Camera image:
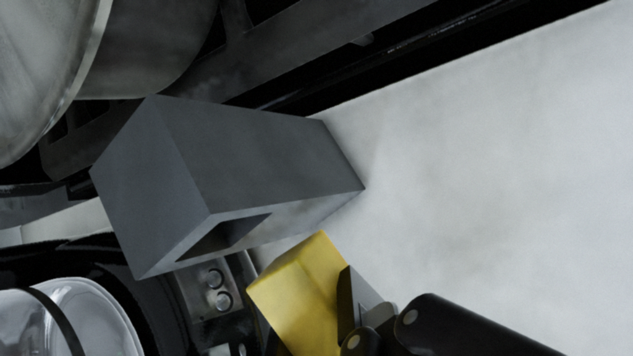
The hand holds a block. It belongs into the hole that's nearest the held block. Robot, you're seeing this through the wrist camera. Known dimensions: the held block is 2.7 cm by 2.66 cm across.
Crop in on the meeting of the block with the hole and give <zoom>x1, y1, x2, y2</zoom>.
<zoom>90, 56, 390, 356</zoom>
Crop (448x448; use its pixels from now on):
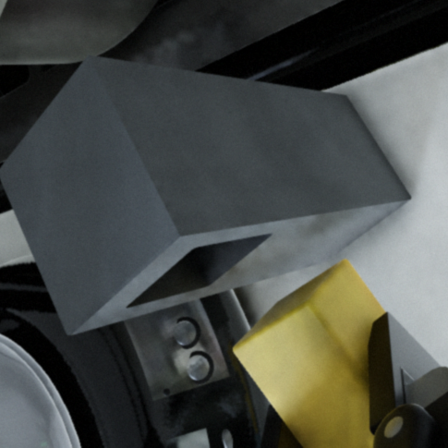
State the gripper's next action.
Tilt the block's tail end 8.1 deg left and 14.5 deg towards the camera, pivoting on its leading end. Roll it 2.7 deg counterclockwise, as seen from its tail end. Shift the block 15.1 mm left and 10.0 mm towards the camera. Then guide it straight in.
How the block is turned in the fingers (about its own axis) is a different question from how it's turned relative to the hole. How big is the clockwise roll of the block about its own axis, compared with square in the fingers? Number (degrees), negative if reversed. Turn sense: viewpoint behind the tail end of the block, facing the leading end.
-11.7
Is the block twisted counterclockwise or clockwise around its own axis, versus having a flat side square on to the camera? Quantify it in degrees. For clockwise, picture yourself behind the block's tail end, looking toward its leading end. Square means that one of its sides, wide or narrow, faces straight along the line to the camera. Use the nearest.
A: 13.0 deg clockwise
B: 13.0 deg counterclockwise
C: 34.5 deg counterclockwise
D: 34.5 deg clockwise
C
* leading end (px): (290, 300)
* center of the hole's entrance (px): (202, 269)
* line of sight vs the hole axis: 75.7 deg
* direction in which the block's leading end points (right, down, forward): [-0.59, -0.81, -0.01]
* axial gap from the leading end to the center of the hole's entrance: 15.4 mm
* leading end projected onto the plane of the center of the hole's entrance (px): (262, 248)
